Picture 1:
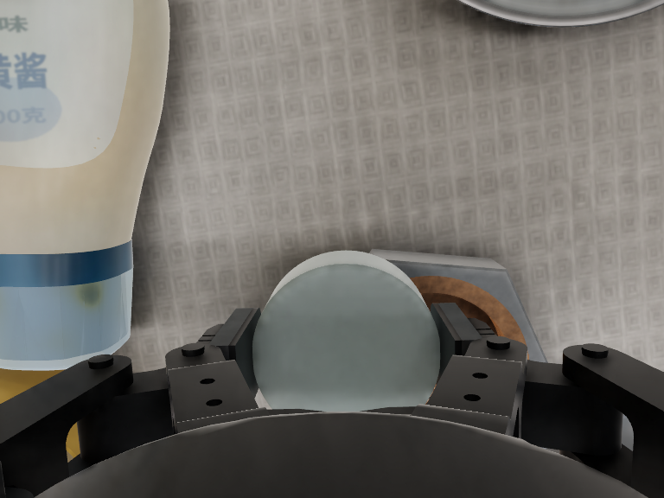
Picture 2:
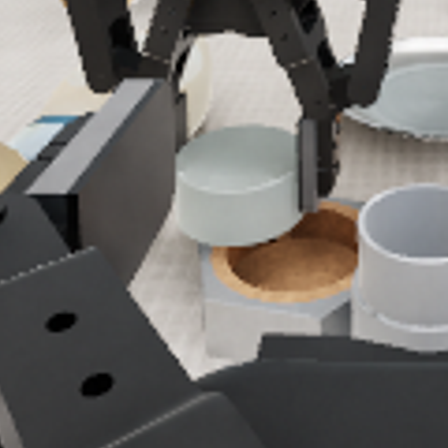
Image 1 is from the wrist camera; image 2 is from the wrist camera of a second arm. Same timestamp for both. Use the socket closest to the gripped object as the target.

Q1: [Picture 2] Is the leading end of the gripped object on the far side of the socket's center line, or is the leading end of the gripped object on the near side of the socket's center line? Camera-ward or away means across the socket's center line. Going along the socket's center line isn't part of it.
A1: far side
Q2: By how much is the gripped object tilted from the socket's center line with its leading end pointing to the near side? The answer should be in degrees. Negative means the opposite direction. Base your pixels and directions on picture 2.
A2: -1
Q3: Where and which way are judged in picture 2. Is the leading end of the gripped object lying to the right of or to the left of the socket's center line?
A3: left
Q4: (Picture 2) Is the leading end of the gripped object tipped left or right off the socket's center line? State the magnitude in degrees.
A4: 0°
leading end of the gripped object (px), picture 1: (346, 332)
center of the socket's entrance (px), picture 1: (429, 373)
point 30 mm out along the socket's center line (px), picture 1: (445, 415)
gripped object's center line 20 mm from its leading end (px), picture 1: (345, 355)
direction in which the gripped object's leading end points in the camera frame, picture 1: [0.03, -0.17, 0.99]
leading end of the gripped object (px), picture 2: (242, 207)
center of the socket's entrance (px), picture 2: (297, 246)
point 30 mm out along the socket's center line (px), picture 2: (295, 169)
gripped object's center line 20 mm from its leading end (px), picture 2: (240, 159)
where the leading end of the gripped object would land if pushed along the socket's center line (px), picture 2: (242, 217)
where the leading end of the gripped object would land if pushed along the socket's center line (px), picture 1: (346, 327)
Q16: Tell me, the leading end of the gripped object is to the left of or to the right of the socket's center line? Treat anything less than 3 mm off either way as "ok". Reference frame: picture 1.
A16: left
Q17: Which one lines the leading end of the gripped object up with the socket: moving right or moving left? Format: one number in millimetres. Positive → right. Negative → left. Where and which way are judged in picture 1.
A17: 22.8
